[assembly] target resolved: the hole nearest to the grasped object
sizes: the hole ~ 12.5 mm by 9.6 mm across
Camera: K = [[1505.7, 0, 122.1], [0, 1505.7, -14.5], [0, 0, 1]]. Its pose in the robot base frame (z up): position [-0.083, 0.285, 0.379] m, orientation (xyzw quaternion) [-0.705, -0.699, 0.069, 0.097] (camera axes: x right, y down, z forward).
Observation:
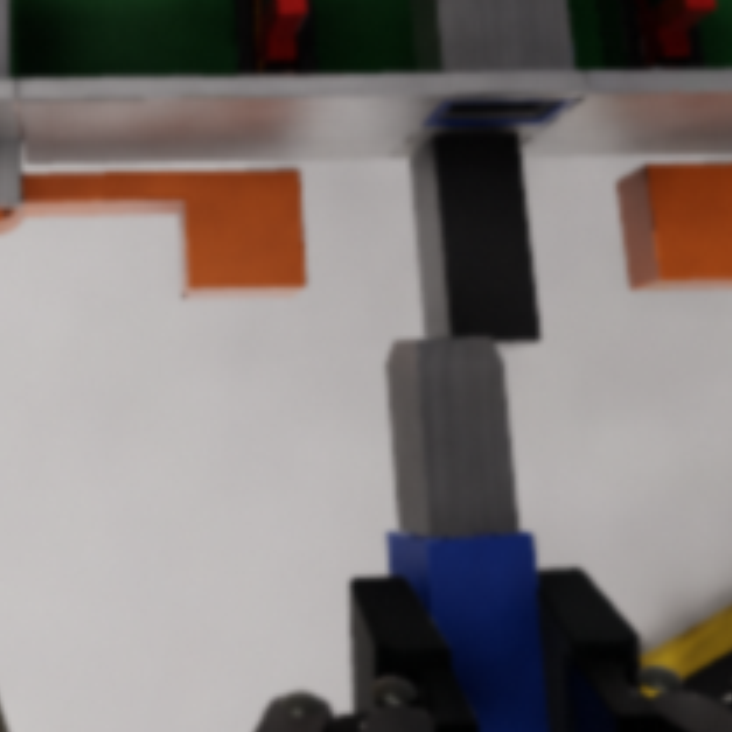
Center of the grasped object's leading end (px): (441, 337)
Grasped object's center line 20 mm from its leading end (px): (456, 506)
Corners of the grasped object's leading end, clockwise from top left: (388, 340), (414, 338), (496, 335), (467, 337)
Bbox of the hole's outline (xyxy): [439, 103, 560, 122]
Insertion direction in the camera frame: [-0.02, -0.95, 0.32]
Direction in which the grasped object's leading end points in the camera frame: [-0.04, -0.97, 0.24]
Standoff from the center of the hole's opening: 28.2 mm
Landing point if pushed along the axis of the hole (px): (423, 118)
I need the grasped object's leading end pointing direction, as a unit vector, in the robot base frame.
[-1.00, -0.02, -0.01]
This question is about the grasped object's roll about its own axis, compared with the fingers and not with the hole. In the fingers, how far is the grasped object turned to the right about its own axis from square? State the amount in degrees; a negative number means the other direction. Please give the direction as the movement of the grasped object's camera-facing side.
13
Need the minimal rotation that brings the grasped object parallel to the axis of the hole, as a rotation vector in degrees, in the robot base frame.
[0, -5, -1]
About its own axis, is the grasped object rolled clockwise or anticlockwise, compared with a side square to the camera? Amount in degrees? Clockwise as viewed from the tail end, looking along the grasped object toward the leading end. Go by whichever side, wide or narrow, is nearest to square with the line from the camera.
Clockwise, 25 degrees
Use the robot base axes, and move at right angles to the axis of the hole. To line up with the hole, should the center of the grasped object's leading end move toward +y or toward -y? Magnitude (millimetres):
+y, 9.3 mm
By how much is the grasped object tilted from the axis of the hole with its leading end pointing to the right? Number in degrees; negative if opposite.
0
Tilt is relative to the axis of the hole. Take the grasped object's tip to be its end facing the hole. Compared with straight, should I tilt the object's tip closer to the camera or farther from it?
Farther from the camera.
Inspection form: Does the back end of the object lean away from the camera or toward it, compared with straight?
The back end leans 5° away from the camera.
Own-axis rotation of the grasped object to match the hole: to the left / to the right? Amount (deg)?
Left, 11 degrees
